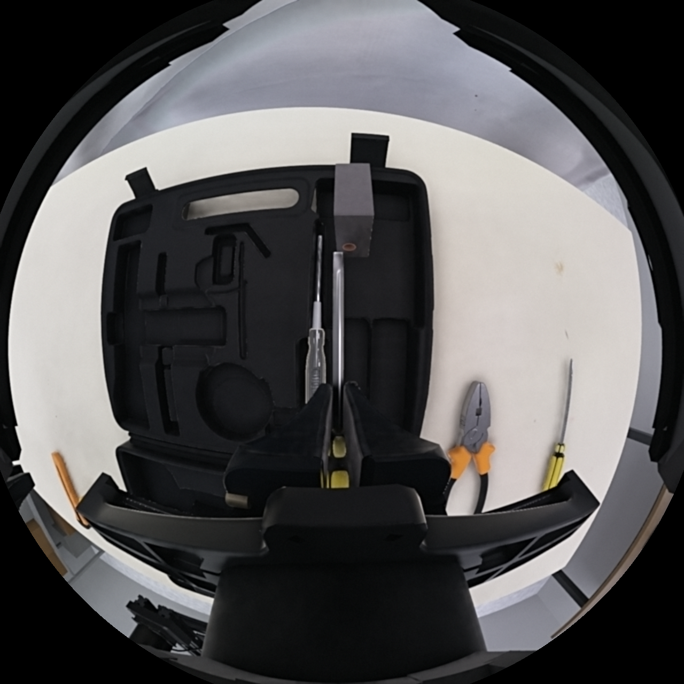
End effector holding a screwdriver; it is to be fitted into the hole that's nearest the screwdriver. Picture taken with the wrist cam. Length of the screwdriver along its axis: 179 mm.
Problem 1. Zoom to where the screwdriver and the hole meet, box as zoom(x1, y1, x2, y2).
zoom(310, 210, 410, 310)
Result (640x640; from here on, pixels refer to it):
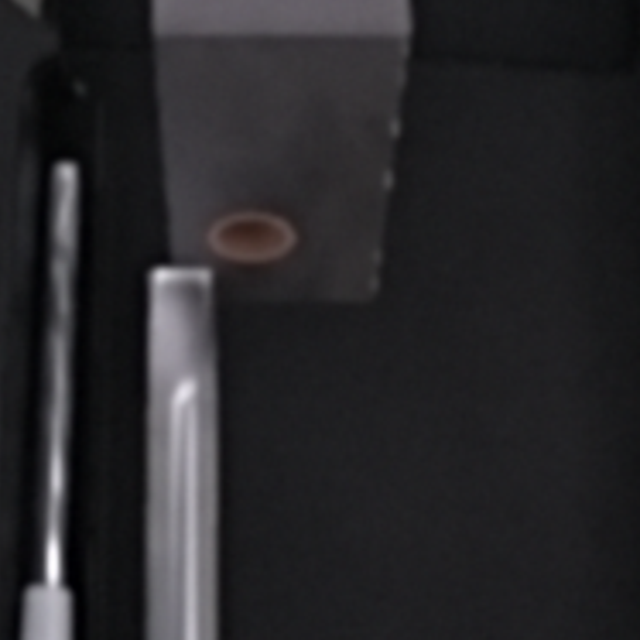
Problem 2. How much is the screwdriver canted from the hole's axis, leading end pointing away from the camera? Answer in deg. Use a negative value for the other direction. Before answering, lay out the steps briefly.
If it were straight, the screwdriver would be seen about 58° from end-on
It's seen about 68° from end-on
Its back end leans 68 - 58 = 10° farther from the camera, so its leading end points closer to the camera
Answer: -10
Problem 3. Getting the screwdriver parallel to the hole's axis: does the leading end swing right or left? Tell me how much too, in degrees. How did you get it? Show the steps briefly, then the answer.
Leading end at [183, 273]
20 mm back along its center line: [181, 514]
If it were straight, that would be at [179, 500]
The difference has a component of 1.1 px right
At about 13.21 px/mm, that's 1.1 / 13.21 = 0.1 mm
Its back end leans asin(0.1 / 20) = 0° that way
Answer: 0°
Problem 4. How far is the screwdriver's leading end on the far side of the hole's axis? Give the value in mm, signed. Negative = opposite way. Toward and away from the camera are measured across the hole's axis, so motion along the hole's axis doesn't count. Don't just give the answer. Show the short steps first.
Leading end at [183, 273], hole at [251, 237]
Gap along the axis ≈ 0.5 mm
Pushed straight in, it lands at [183, 268]
Its miss has a component of 31.0 px farther from the camera
Scale that way ≈ 6.74 px/mm
Offset = 31.0 / 6.74 = 4.6 mm
Answer: 4.6
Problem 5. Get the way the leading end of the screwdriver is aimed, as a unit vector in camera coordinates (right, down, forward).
[0.00, -1.00, 0.03]
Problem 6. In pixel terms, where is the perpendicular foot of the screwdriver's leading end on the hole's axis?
[251, 243]
